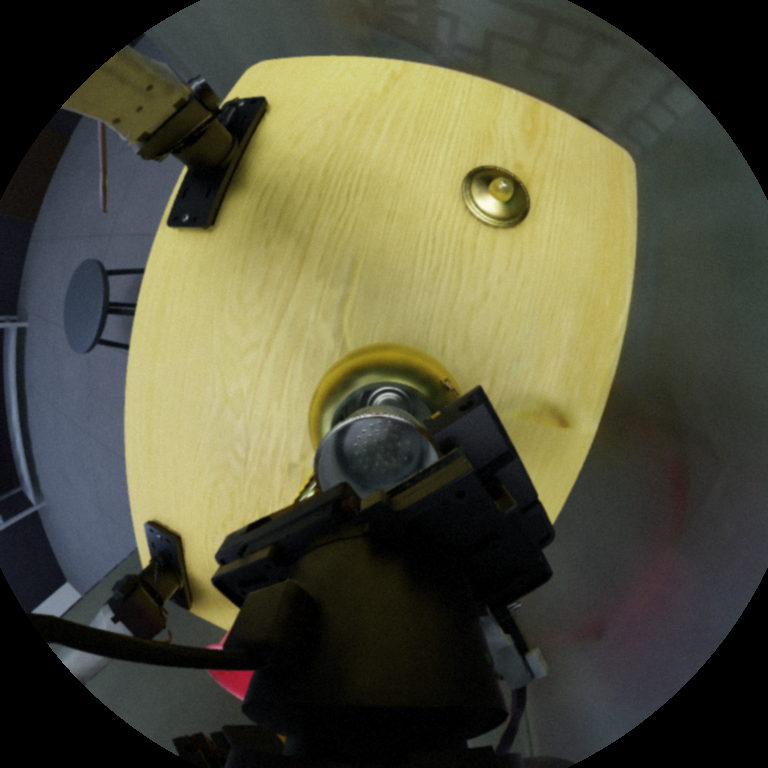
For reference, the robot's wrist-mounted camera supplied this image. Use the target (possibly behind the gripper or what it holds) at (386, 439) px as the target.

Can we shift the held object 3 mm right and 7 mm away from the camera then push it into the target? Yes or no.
No. That move goes the wrong way. Move the held object 3 mm right and 7 mm toward the camera. Then push it straight in.
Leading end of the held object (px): (381, 449)
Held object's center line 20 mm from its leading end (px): (380, 460)
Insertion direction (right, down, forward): [0.04, -0.14, 0.99]
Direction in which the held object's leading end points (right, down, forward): [0.03, -0.14, 0.99]
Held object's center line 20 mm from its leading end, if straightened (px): (380, 460)
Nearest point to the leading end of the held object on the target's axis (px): (386, 439)
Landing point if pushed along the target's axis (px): (381, 448)
